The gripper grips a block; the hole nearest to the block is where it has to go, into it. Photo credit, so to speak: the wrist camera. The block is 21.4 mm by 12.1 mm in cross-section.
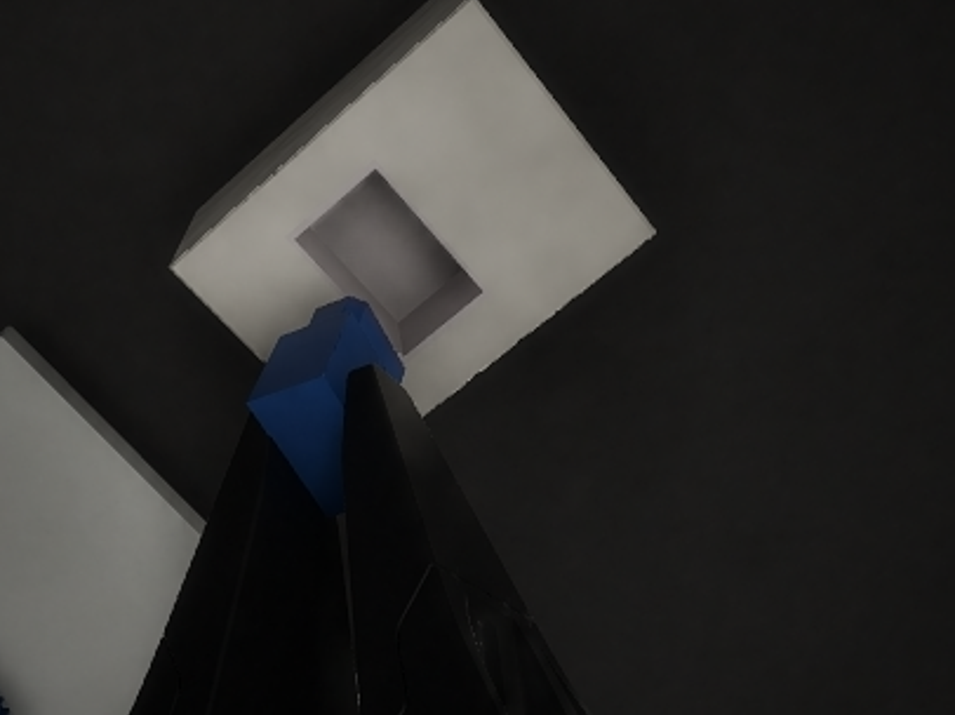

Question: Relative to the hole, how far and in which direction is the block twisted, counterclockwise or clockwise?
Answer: It's twisted 14° clockwise.
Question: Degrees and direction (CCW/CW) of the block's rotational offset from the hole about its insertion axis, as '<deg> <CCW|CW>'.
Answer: 14 CW
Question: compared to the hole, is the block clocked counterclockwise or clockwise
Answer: clockwise
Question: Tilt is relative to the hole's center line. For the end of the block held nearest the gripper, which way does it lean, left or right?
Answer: left
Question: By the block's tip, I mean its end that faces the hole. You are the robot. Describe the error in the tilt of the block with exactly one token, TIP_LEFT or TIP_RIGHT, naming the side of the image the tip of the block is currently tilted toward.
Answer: TIP_RIGHT
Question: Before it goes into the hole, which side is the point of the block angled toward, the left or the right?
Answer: It's angled toward the right.
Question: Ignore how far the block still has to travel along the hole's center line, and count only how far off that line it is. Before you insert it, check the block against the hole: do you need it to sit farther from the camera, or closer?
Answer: Closer
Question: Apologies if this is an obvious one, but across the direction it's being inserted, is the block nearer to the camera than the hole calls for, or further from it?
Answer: further
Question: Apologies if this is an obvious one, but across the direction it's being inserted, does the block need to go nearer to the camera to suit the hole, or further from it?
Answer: nearer
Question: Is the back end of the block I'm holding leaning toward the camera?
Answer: No.
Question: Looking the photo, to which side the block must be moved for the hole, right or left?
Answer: Right
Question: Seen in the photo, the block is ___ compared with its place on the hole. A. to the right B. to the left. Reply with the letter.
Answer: B
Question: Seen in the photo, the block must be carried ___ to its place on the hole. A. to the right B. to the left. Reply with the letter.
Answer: A
